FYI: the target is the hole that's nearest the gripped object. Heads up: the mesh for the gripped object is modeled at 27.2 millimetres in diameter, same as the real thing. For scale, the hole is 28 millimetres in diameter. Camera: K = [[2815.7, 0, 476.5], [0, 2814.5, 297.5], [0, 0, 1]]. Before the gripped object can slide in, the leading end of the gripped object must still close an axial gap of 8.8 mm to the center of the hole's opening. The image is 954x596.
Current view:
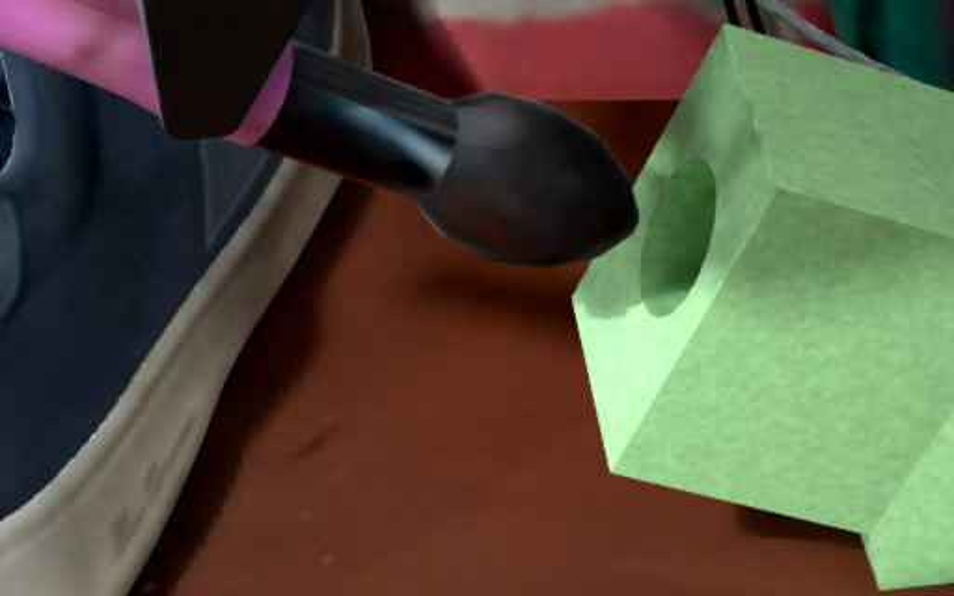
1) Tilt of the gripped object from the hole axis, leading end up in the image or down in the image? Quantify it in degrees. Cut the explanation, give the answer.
down, 4°
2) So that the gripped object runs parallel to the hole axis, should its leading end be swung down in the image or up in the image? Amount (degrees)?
up, 4°
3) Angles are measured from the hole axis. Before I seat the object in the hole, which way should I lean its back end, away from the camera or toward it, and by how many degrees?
Away from the camera, by 9 degrees.
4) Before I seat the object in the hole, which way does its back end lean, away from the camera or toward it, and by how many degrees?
Toward the camera, by 9 degrees.
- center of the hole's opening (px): (677, 237)
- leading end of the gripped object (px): (629, 222)
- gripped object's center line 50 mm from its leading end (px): (373, 129)
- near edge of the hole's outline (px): (709, 246)
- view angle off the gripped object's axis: 59°
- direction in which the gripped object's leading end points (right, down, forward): [0.84, 0.28, 0.47]
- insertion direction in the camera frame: [0.91, 0.24, 0.33]
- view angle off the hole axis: 67°
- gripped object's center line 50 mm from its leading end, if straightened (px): (350, 145)
